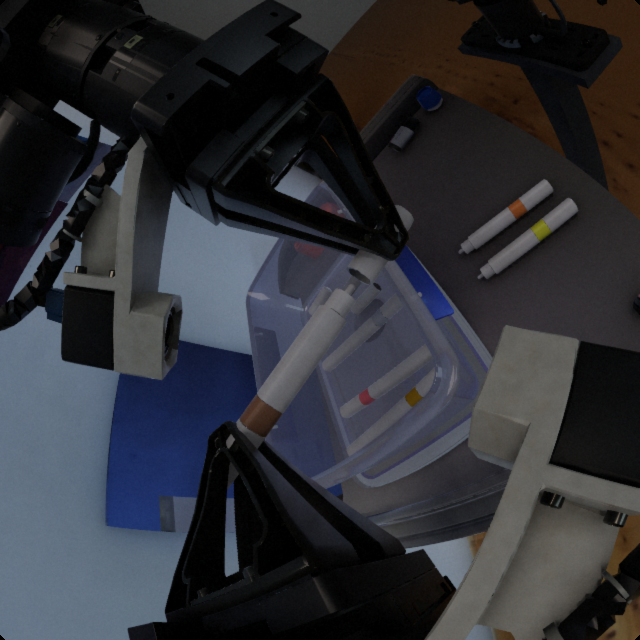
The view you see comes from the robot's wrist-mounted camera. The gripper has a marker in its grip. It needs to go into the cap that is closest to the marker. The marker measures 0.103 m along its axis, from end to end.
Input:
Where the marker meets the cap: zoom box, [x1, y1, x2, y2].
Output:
[280, 250, 400, 370]
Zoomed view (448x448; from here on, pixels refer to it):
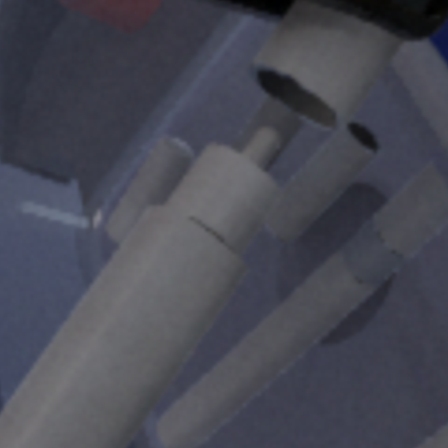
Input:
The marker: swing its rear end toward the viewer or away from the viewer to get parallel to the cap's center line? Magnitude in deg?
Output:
away, 6°
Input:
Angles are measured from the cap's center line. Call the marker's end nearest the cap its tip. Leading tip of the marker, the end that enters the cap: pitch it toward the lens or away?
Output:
Toward the lens
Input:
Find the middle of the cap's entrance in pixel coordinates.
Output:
(296, 98)
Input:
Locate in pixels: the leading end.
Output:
(274, 129)
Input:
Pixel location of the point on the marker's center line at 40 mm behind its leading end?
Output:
(69, 419)
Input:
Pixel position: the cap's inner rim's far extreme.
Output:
(289, 108)
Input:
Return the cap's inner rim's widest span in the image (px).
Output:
96 px
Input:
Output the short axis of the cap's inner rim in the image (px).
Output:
24 px
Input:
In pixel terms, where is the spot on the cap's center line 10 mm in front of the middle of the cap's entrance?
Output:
(248, 168)
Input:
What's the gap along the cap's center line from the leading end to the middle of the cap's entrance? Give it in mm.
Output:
4 mm
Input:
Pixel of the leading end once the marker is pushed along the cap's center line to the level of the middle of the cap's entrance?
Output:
(295, 98)
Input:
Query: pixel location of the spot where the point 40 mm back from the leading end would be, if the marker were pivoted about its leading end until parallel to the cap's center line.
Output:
(73, 420)
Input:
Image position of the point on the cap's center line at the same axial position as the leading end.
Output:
(274, 129)
